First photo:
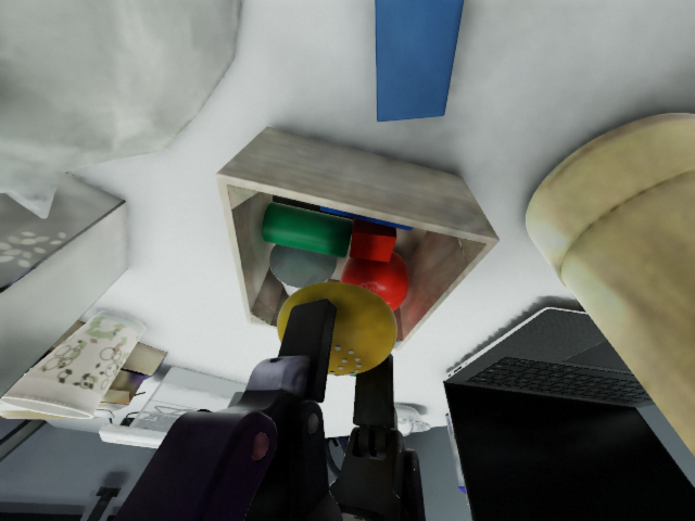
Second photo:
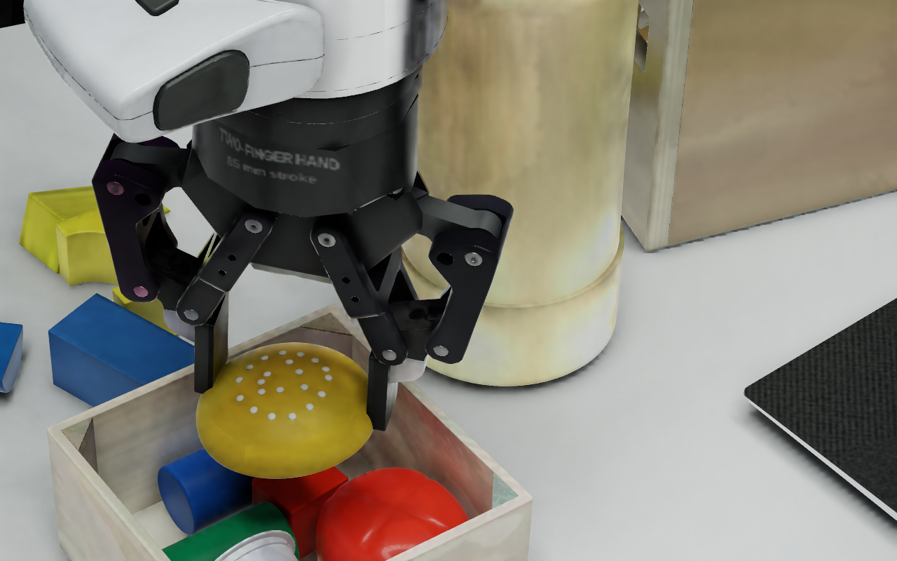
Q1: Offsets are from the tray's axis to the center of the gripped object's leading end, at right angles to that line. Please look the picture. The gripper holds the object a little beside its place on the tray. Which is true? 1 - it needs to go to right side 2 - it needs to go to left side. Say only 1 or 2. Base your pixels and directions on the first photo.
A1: 2

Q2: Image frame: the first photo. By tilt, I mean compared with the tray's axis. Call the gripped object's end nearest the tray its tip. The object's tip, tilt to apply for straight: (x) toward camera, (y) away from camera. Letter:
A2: x

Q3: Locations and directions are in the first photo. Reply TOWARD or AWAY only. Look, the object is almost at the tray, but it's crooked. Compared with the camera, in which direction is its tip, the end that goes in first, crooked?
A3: AWAY
